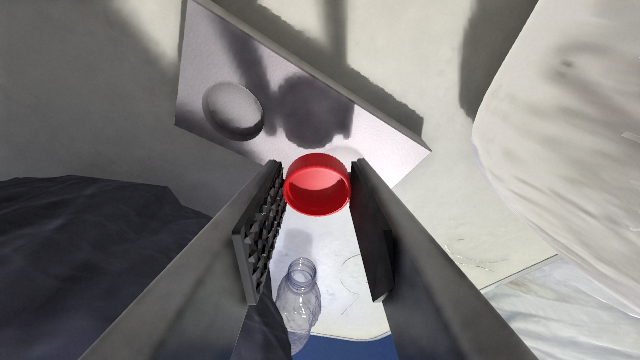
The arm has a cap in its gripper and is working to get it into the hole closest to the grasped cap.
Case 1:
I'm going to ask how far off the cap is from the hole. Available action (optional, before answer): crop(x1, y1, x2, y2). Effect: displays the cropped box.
crop(240, 50, 390, 200)
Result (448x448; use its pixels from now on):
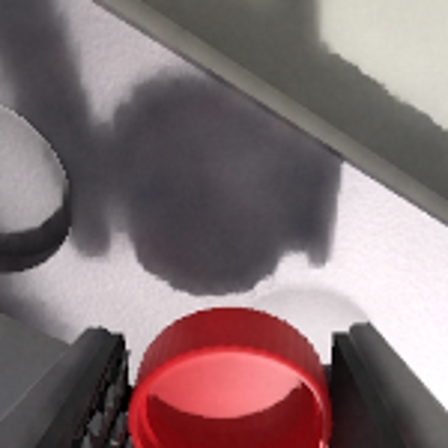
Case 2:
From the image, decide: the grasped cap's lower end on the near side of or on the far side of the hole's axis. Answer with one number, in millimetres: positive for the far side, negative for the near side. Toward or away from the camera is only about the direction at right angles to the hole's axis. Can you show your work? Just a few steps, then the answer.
Leading end at x=231, y=383, hole at x=297, y=351
Gap along the axis ≈ 23.3 mm
Pushed straight in, it lands at x=235, y=310
Its miss has a component of 42.3 px to the near side
Scale that way ≈ 4.22 px/mm
Offset = 42.3 / 4.22 = 10.0 mm
So: -10.0
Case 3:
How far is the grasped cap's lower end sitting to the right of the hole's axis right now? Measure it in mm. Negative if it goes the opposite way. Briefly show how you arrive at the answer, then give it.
Leading end at x=231, y=383, hole at x=297, y=351
Gap along the axis ≈ 23.3 mm
Pushed straight in, it lands at x=235, y=310
Its miss has a component of 60.5 px left
Scale that way ≈ 5.01 px/mm
Offset = 60.5 / 5.01 = 12.1 mm
So: -12.1
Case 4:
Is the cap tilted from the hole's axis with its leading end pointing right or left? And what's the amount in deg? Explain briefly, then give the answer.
Leading end at x=231, y=383
10 mm back along its center line: x=230, y=424
If it were straight, that would be at x=229, y=424
The difference has a component of 1.0 px right
At about 6.63 px/mm, that's 1.0 / 6.63 = 0.2 mm
Its tail end leans asin(0.2 / 10) = 1° that way, so its leading end points left
So: Left, 1 degree
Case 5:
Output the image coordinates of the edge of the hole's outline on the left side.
x=221, y=353
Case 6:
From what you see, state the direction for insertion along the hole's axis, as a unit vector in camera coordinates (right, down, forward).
[0.03, -0.62, 0.78]
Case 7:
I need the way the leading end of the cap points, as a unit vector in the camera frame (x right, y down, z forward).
[0.01, -0.62, 0.79]
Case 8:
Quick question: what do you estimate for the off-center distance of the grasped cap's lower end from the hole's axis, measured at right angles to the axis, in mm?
15.7 mm
